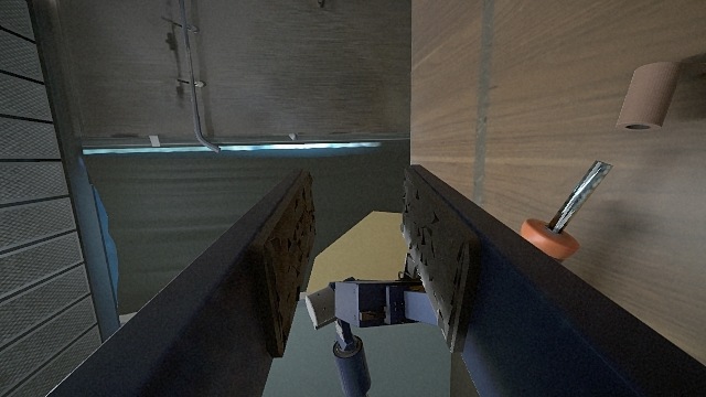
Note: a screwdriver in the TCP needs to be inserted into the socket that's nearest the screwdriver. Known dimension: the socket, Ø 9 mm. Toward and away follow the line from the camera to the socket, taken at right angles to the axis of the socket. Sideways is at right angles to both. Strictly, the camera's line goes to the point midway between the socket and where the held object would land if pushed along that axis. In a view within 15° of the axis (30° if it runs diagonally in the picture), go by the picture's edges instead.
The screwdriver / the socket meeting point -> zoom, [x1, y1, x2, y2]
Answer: [550, 90, 680, 220]
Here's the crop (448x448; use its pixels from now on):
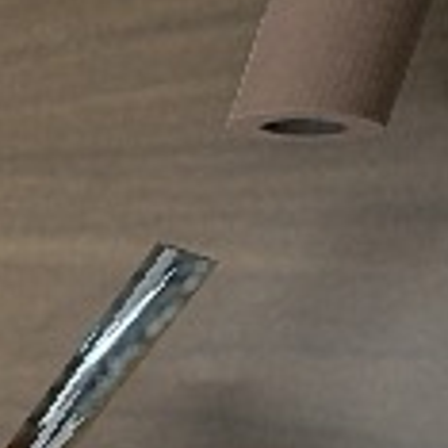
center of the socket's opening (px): [302, 127]
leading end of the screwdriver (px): [187, 252]
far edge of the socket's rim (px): [298, 135]
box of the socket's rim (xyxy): [261, 119, 345, 135]
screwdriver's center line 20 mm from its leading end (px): [108, 356]
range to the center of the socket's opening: 21.2 cm
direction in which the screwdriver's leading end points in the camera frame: [0.26, -0.86, -0.44]
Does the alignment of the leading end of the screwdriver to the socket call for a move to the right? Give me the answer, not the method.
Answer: yes
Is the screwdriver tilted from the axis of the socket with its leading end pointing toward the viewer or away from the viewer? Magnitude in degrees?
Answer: toward, 12°
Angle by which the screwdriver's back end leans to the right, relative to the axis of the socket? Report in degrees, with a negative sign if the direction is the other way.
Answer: -16
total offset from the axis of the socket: 8.1 mm
